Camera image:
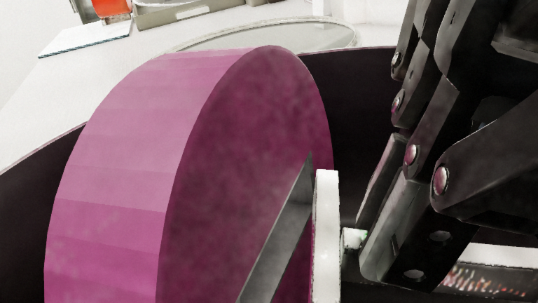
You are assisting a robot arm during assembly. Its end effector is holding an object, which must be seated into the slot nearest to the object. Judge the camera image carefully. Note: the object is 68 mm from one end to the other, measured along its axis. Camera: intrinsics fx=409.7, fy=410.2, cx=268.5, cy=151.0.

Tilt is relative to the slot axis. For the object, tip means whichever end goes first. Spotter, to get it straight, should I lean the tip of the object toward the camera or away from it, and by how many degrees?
Away from the camera, 21°
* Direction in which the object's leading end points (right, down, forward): [-0.99, -0.09, 0.08]
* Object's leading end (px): (311, 242)
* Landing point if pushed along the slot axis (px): (283, 238)
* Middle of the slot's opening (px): (283, 238)
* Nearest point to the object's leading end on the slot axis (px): (310, 242)

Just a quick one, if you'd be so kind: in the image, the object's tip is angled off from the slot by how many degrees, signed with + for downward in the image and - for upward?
+2°

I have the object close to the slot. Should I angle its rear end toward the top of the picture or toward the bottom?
Bottom
